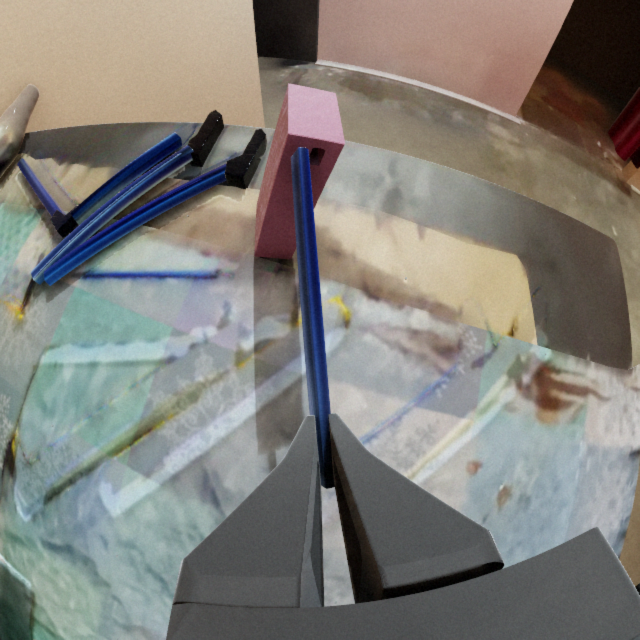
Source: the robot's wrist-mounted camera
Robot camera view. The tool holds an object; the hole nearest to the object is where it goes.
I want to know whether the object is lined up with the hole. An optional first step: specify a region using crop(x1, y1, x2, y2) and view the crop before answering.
crop(240, 110, 360, 230)
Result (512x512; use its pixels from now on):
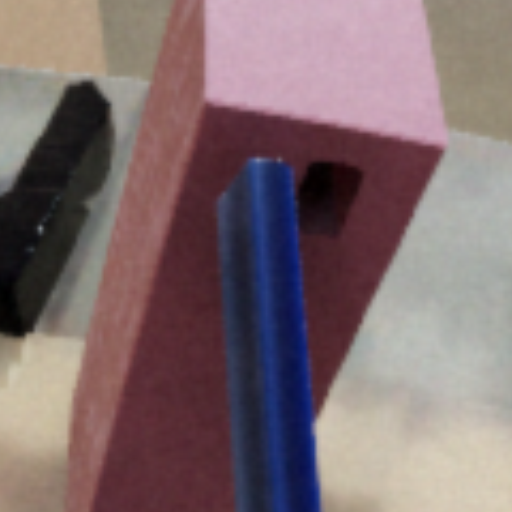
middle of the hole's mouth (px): (324, 199)
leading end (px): (254, 183)
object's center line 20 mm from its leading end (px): (267, 363)
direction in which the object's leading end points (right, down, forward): [-0.08, -0.99, 0.10]
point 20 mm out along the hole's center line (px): (336, 340)
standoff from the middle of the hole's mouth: 4.5 mm
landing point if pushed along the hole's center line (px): (253, 154)
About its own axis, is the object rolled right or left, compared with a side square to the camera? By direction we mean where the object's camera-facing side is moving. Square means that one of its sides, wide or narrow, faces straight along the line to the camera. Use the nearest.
right
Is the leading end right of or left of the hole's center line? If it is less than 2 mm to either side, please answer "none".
left
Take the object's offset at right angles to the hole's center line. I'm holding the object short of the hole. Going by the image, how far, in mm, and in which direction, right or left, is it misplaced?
6.8 mm, left
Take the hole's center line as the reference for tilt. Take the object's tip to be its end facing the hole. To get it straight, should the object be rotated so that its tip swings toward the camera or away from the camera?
Away from the camera
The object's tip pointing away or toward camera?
toward
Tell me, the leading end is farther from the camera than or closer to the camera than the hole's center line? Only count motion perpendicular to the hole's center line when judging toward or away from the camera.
closer
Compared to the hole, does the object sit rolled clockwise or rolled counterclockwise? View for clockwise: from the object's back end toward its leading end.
clockwise
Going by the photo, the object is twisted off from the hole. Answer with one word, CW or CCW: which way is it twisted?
CW
